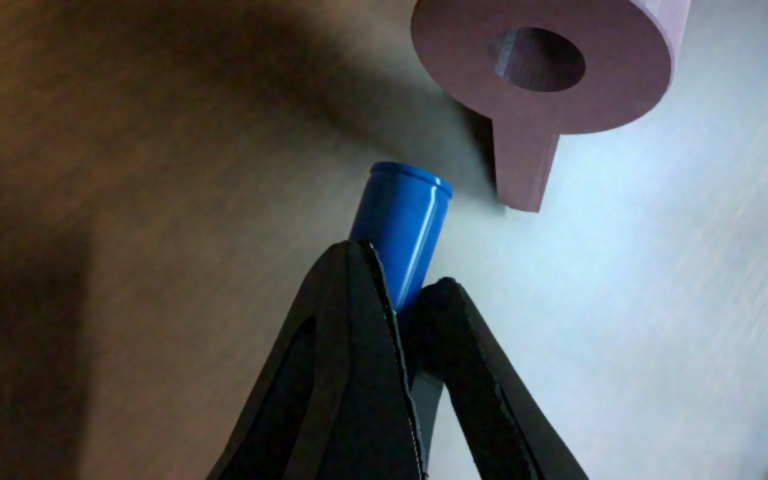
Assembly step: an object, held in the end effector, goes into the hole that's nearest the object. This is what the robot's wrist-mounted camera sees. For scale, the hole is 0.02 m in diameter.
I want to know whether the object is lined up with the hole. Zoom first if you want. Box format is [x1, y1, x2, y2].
[320, 0, 730, 410]
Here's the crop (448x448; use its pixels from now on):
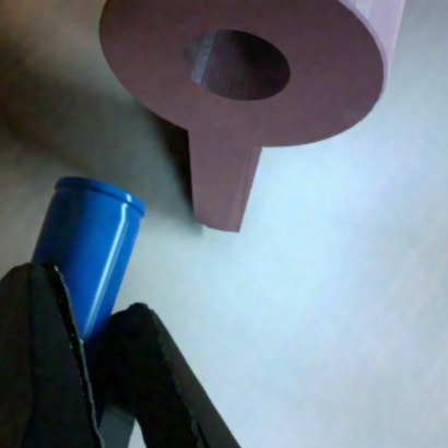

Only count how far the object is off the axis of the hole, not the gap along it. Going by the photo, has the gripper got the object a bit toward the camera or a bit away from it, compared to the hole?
A bit toward the camera, 6.2 mm.

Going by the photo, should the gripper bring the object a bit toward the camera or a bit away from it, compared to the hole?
A bit away from the camera, 6.2 mm.

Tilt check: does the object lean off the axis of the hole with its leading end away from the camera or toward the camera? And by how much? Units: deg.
Toward, 10°

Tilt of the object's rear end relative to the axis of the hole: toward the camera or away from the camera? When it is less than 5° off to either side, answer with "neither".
Away
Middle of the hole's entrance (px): [234, 67]
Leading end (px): [101, 195]
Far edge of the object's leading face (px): [99, 207]
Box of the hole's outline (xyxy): [181, 29, 290, 100]
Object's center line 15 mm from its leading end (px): [72, 283]
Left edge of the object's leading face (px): [56, 181]
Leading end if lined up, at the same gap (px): [182, 238]
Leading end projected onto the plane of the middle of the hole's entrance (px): [162, 22]
